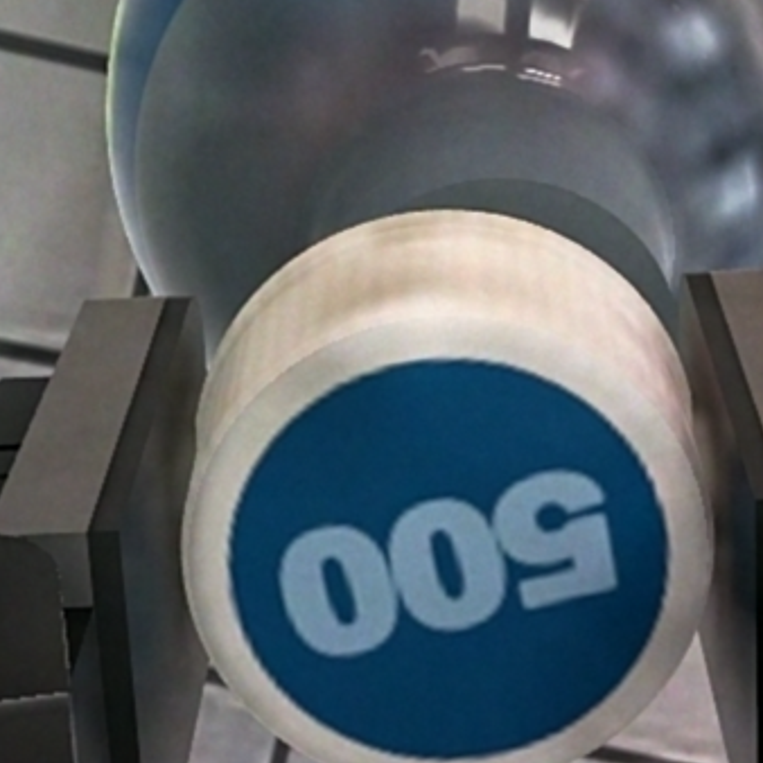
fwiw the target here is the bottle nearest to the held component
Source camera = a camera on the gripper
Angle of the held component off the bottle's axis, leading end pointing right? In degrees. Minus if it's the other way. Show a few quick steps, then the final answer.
Leading end at x=446, y=446
10 mm back along its center line: x=448, y=512
If it were straight, that would be at x=450, y=518
The difference has a component of 2.3 px left
At about 16.98 px/mm, that's 2.3 / 16.98 = 0.1 mm
Its rear end leans asin(0.1 / 10) = 1° that way, so its leading end points right
Answer: +1
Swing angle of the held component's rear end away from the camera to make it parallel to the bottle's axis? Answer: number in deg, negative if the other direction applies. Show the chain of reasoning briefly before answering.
Leading end at x=446, y=446
10 mm back along its center line: x=448, y=512
If it were straight, that would be at x=450, y=518
The difference has a component of 6.0 px toward the camera
At about 15.3 px/mm, that's 6.0 / 15.3 = 0.4 mm
Its rear end leans asin(0.4 / 10) = 2° that way, so its leading end points away from the camera
Answer: +2
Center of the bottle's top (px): x=498, y=351
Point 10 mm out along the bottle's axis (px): x=505, y=411
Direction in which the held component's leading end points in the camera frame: [-0.04, -0.30, 0.95]
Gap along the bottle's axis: 14.9 mm
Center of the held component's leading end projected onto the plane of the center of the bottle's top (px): x=440, y=354
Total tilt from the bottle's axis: 2°
